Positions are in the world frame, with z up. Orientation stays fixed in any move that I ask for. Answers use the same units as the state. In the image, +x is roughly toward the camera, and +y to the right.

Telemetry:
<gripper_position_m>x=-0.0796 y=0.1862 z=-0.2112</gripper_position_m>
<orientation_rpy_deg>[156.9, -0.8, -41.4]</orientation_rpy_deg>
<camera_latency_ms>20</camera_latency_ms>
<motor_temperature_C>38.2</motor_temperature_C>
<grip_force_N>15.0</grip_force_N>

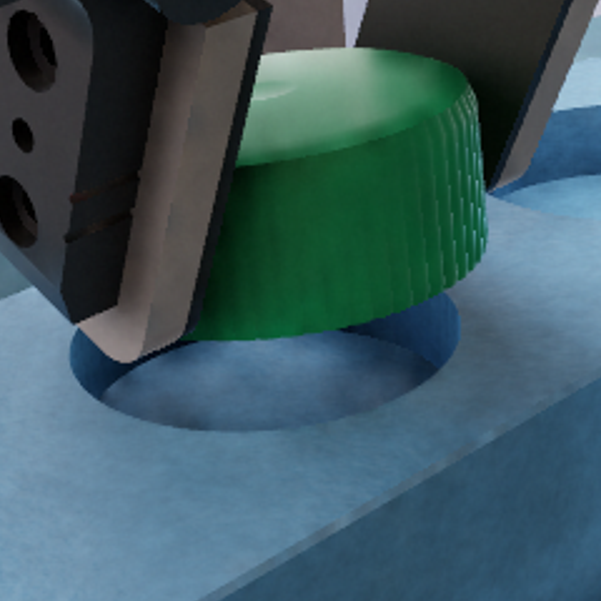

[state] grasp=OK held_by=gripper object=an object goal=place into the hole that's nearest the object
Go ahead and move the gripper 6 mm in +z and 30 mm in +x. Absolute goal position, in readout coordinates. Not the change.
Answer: x=-0.0496 y=0.1862 z=-0.2052
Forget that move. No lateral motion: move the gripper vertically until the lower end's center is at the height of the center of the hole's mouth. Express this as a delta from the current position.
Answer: x=0.0000 y=0.0000 z=-0.0100
